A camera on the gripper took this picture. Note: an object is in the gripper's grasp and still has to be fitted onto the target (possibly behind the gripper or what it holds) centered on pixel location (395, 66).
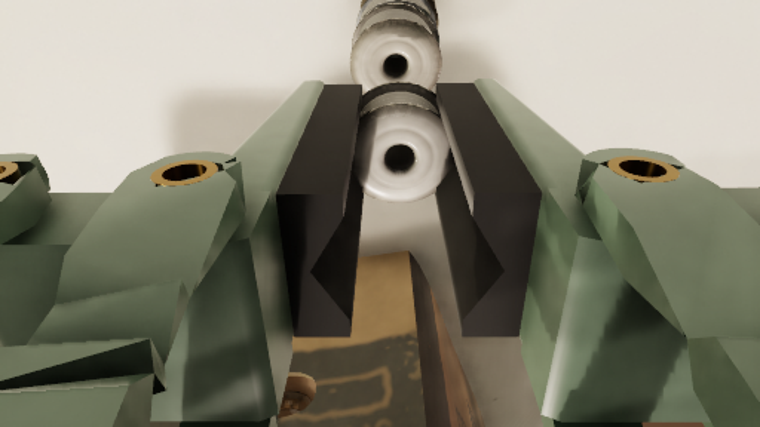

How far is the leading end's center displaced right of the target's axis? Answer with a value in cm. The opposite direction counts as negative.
0.00

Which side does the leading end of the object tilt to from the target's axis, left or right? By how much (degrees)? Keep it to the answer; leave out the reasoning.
0 degrees

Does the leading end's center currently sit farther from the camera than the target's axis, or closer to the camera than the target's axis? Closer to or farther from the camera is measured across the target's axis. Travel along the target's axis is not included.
farther
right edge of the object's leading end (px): (451, 127)
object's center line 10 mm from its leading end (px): (399, 154)
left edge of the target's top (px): (349, 69)
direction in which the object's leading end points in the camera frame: [0.01, -0.60, 0.80]
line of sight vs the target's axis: 25 degrees

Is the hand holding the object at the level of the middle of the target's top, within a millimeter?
no
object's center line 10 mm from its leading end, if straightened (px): (399, 157)
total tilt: 4 degrees
